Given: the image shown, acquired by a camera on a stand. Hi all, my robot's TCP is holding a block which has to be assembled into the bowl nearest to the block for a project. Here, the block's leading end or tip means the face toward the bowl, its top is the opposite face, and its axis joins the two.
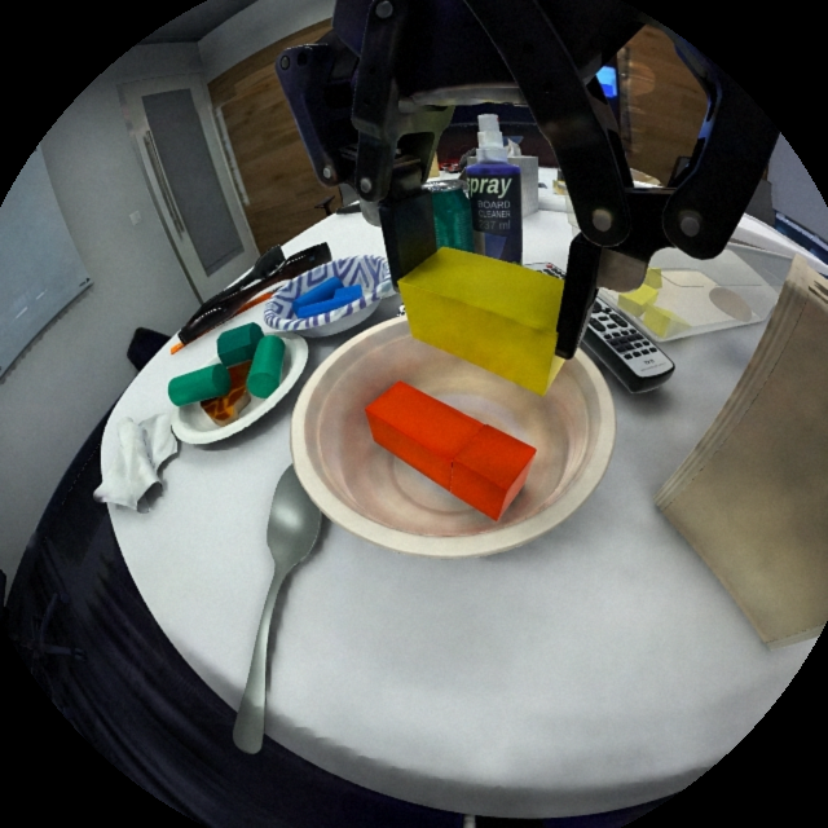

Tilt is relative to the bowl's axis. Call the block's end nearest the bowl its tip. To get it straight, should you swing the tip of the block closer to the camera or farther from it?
closer

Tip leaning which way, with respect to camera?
Away from the camera.

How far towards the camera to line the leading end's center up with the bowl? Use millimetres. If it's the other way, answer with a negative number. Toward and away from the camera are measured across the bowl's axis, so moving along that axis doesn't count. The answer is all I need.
-0.8

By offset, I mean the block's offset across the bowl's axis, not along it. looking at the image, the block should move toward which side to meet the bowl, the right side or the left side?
the left side

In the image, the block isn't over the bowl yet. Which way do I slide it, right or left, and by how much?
Left, 18.9 mm

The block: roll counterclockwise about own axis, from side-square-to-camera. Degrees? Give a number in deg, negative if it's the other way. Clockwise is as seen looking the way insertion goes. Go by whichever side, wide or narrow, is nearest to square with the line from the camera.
-30.1

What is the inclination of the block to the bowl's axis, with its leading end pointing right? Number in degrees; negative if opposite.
1.7

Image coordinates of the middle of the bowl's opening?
(449,389)

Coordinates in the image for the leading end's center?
(491,341)

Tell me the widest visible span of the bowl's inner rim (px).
295

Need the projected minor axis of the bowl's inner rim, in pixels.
222

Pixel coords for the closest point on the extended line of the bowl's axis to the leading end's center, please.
(444,341)

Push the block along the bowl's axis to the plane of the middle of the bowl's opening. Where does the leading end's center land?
(490,389)

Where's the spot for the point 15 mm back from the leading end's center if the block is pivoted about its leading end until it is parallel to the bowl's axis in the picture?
(491,308)

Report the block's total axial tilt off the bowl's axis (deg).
9.0
